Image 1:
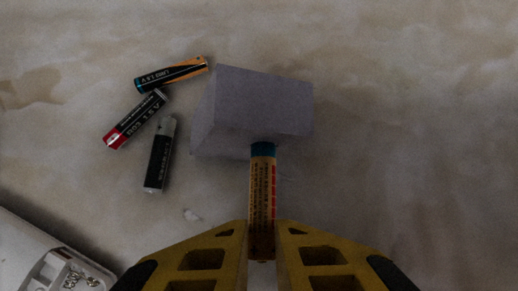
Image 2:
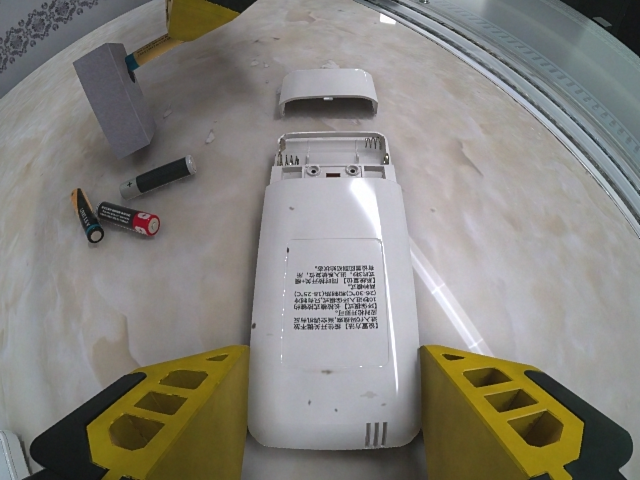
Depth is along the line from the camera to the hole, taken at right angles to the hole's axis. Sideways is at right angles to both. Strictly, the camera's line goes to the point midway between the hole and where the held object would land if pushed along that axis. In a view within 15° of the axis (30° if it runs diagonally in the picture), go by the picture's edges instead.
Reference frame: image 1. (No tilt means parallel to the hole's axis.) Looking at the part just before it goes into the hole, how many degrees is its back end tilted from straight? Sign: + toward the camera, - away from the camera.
+5°

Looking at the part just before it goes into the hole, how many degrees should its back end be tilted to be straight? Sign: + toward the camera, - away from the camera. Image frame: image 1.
-5°

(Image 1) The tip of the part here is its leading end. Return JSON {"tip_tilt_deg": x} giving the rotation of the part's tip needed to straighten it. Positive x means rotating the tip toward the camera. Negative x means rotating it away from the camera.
{"tip_tilt_deg": 5}

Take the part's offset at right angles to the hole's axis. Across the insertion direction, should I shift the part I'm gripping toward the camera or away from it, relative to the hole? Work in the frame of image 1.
I should shift it away from the camera.

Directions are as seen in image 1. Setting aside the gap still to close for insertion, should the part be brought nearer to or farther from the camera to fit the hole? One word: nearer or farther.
farther

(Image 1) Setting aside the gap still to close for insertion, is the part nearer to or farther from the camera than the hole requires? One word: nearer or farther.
nearer
